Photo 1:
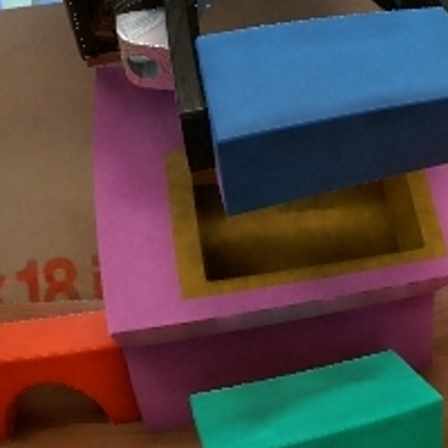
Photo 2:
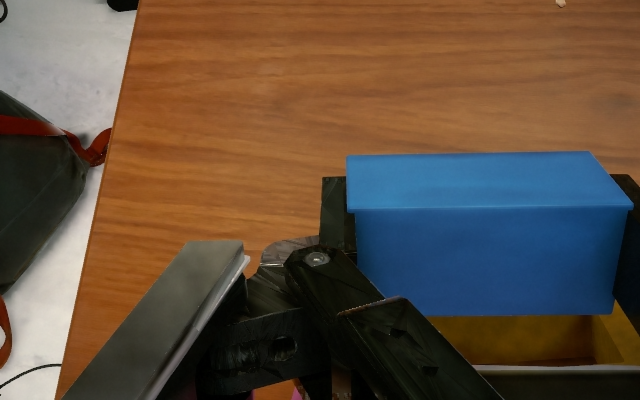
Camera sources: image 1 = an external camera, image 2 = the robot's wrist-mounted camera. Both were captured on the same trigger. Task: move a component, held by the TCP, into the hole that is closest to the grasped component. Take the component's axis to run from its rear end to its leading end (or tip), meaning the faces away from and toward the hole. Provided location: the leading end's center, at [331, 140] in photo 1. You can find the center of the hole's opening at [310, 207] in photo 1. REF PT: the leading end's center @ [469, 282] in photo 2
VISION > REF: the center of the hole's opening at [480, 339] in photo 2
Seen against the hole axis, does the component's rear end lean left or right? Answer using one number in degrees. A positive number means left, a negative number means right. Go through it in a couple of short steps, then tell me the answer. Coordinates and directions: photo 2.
Leading end at [469, 282]
20 mm back along its center line: [475, 209]
If it were straight, that would be at [461, 204]
The difference has a component of 13.5 px right
At about 4.36 px/mm, that's 13.5 / 4.36 = 3.1 mm
Its rear end leans asin(3.1 / 20) = 9° that way, so its leading end points left
=> -9
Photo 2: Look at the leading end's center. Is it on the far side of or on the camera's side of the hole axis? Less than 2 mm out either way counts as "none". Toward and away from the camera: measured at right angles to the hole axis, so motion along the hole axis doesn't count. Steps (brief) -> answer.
Photo 2: leading end at [469, 282], hole at [480, 339]
Photo 1: leading end at [331, 140], hole at [310, 207]
Let g be the gap along the axis, d the offset away from photo 2's camera, and s the offset to the right in photo 2
s ≈ -1.4 mm
In photo 2 it looks 13.8 mm out along the axis: 0.88 g + 0.47 d = 13.8
In photo 1 it looks 16.4 mm out along the axis: 0.42 g - 0.68 d - 0.6 s = 16.4
Solving: g = 21.0 mm, d = -9.9 mm
=> camera's side
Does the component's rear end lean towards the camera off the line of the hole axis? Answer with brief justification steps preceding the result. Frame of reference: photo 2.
If it were straight, the component would be seen about 66° from end-on
It's seen about 57° from end-on
Its rear end leans 66 - 57 = 9° towards the camera, so its leading end points away from the camera
=> yes
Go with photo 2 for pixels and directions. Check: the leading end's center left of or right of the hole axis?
left
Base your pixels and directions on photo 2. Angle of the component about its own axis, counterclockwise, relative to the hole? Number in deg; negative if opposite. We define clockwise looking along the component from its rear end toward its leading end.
5
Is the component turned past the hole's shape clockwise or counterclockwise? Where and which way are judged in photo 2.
counterclockwise
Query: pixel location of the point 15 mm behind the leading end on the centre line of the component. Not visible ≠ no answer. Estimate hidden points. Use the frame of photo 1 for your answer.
[338, 101]
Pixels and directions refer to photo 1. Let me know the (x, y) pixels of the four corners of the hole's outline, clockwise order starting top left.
[190, 161], [398, 147], [426, 248], [206, 282]
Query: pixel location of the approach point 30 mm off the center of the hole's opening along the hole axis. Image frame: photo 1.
[342, 161]
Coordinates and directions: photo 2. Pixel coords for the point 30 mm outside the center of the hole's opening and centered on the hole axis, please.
[470, 233]
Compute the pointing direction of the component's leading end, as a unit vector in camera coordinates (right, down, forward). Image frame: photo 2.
[0.03, 0.89, 0.45]
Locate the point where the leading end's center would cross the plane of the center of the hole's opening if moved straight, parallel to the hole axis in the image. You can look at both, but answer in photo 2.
[477, 358]
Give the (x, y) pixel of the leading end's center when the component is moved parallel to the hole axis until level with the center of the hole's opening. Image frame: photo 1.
[310, 174]
